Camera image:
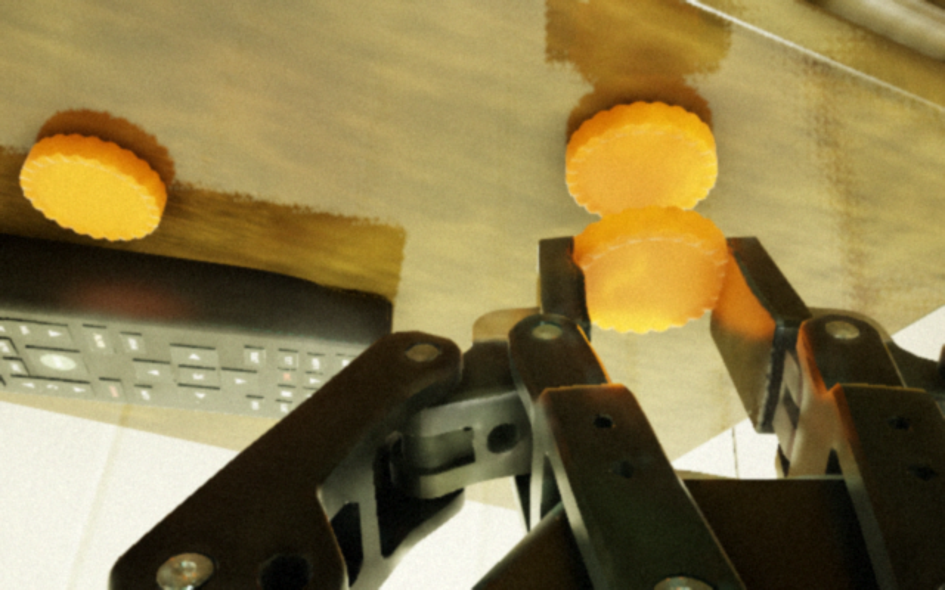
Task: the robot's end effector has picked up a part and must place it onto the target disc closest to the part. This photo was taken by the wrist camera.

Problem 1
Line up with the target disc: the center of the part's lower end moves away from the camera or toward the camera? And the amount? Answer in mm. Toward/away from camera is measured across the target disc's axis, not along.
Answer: 1.8 mm away
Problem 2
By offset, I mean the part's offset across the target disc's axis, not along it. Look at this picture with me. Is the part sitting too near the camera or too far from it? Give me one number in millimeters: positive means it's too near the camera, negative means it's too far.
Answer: +1.8 mm
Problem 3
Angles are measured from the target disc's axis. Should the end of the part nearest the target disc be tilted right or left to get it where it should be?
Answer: right
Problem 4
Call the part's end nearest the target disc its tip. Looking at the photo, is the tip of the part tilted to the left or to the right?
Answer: To the left.
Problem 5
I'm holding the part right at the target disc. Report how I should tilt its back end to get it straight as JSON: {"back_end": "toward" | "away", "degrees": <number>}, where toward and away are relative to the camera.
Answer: {"back_end": "away", "degrees": 4}
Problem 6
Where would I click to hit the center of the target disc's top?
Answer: (640, 178)
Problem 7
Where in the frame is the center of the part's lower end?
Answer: (644, 259)
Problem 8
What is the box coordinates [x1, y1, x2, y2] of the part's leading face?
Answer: [563, 203, 726, 308]
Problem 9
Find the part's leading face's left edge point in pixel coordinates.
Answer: (563, 268)
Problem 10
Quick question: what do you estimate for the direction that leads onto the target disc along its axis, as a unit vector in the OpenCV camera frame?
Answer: [0.07, -0.84, 0.54]
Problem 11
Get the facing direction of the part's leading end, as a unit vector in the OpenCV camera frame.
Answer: [0.01, -0.79, 0.61]
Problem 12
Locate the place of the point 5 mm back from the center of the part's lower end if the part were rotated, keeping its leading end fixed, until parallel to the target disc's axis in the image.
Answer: (645, 280)
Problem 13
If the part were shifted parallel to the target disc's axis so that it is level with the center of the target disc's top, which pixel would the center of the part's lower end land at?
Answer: (640, 172)
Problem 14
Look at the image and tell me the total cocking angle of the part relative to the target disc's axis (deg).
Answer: 6
